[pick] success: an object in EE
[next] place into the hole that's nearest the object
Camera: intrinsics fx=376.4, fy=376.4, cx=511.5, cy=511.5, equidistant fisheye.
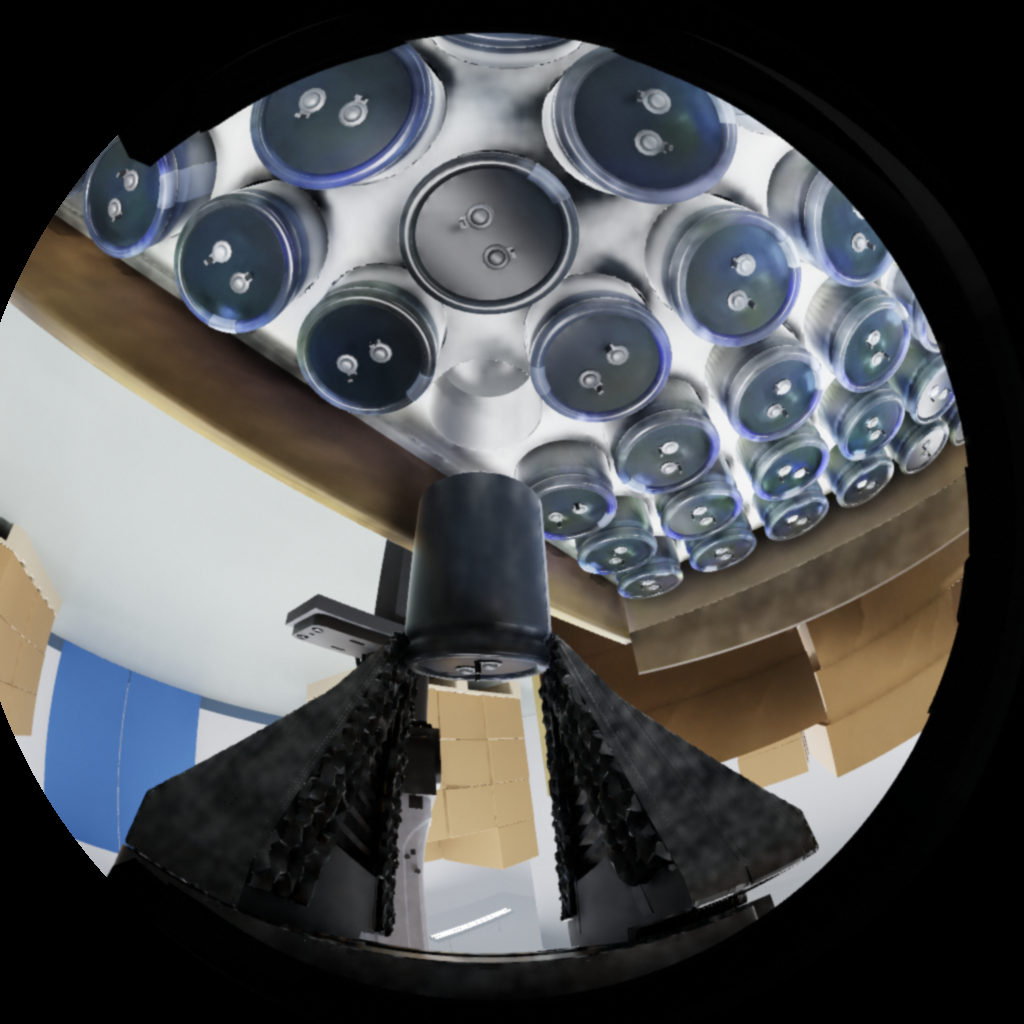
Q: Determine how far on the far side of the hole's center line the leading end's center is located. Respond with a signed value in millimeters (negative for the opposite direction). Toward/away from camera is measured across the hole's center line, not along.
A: 14.2
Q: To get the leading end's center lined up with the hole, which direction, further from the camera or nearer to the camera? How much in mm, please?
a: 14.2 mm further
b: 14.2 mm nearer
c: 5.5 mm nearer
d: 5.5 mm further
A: b
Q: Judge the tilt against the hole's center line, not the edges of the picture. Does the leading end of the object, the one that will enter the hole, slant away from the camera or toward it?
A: toward
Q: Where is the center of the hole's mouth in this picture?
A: x=484, y=409
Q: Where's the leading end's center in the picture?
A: x=480, y=508
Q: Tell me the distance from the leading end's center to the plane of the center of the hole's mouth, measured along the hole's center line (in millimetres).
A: 31.5
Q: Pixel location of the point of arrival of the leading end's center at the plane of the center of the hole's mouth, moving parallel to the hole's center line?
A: x=483, y=439
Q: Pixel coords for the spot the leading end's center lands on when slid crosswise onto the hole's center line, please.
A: x=481, y=478
